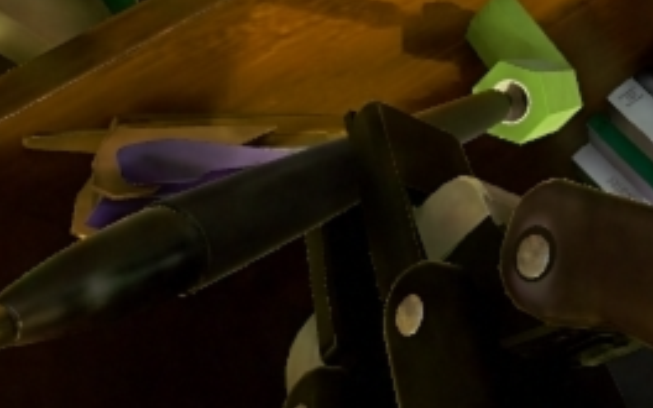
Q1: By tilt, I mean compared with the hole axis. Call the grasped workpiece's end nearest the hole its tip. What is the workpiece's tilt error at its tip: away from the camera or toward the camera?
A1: The tip is off by 3.5° away from the camera.
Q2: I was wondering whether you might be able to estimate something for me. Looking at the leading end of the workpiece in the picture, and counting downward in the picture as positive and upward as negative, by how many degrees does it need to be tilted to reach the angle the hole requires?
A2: +4.8°
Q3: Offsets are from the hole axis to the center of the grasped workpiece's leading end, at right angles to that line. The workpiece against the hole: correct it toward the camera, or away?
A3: away
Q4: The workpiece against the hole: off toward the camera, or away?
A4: toward the camera
